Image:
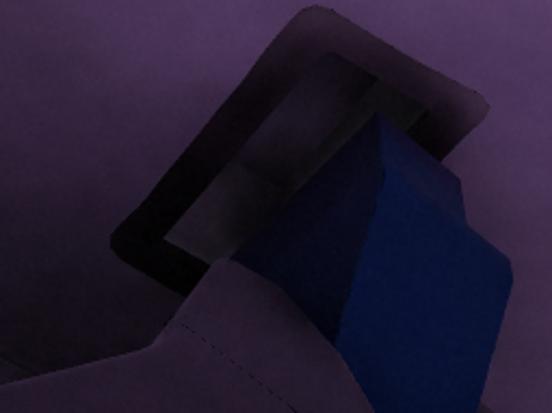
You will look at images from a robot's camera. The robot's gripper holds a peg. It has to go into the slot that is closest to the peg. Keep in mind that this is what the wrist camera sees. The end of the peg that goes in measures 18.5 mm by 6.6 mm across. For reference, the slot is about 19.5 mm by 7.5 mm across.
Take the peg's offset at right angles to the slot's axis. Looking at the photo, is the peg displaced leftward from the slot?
No
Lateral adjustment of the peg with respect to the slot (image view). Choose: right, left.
Left
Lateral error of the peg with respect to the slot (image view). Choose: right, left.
Right
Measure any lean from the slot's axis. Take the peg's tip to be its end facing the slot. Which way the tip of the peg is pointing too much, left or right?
It points too much to the left.
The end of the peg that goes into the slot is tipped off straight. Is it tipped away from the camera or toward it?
away
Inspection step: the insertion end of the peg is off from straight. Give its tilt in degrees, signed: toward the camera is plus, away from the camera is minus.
-14°
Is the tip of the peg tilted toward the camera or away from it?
away
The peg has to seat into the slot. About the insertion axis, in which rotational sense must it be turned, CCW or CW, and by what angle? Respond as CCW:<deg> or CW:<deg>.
CCW:8
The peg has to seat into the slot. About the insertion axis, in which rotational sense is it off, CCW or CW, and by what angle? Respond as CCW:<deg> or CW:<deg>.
CW:8
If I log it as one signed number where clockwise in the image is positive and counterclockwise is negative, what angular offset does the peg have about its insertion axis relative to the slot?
8°
